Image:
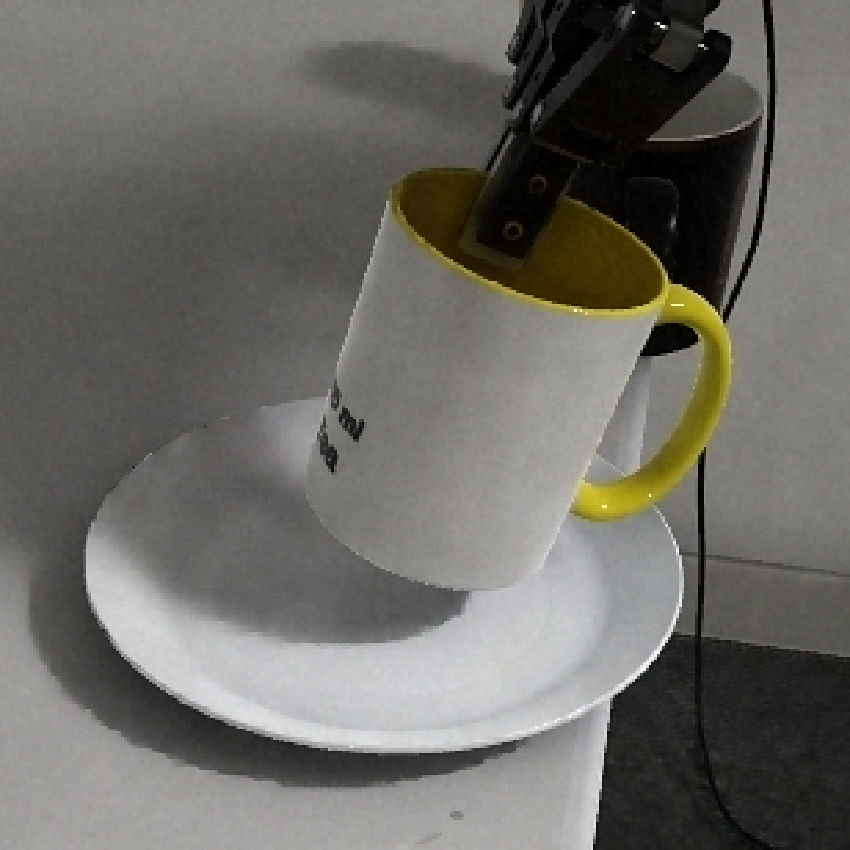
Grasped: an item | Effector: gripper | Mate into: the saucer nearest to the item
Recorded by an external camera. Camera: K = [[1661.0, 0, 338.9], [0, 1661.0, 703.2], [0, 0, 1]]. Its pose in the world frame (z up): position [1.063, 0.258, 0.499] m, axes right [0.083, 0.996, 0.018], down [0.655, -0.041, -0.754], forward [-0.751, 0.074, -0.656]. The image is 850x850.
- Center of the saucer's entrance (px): [384, 548]
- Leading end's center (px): [425, 514]
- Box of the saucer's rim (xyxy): [95, 398, 675, 742]
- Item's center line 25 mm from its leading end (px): [450, 447]
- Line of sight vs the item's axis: 59 degrees
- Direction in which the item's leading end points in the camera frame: [-0.28, 0.74, 0.61]
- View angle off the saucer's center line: 54 degrees
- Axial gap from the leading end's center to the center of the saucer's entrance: 14.1 mm
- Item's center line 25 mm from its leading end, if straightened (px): [429, 445]
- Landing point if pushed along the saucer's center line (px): [423, 550]

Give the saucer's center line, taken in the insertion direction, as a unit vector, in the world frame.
[0.00, 0.00, -1.00]

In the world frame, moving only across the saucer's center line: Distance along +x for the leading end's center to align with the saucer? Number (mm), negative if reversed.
-2.1

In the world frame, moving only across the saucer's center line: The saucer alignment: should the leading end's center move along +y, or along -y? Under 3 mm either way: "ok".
-y

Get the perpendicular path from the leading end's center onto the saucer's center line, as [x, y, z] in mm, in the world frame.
[-2.1, -12.0, 0.0]

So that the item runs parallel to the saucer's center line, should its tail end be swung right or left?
Left

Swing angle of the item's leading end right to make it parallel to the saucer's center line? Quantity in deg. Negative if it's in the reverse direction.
15

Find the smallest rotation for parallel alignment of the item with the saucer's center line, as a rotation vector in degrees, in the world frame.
[15, 0, 0]

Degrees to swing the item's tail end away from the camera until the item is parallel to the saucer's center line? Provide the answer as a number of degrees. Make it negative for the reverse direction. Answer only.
-2
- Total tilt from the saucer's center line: 15 degrees
